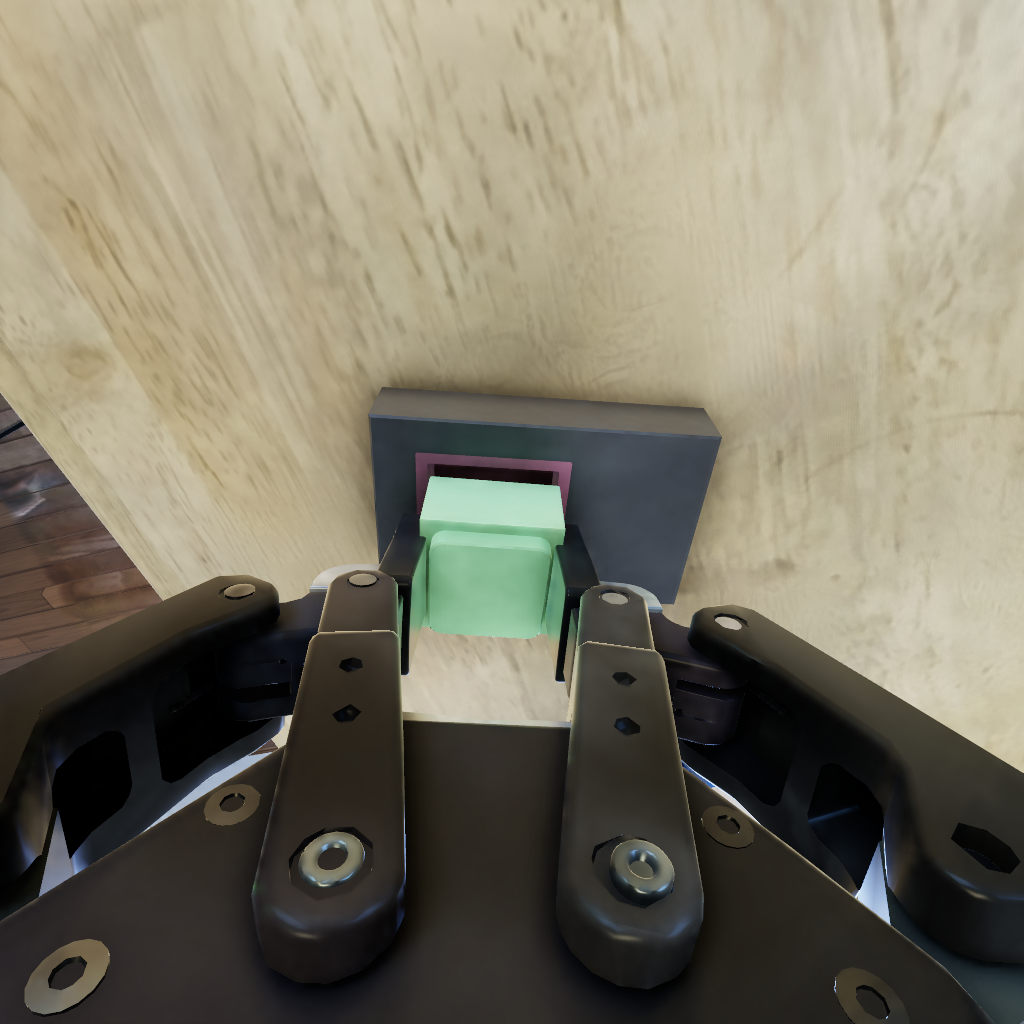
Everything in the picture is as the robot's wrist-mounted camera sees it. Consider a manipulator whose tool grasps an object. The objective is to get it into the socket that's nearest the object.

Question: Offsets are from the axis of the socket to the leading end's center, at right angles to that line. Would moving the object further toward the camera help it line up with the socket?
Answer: Yes
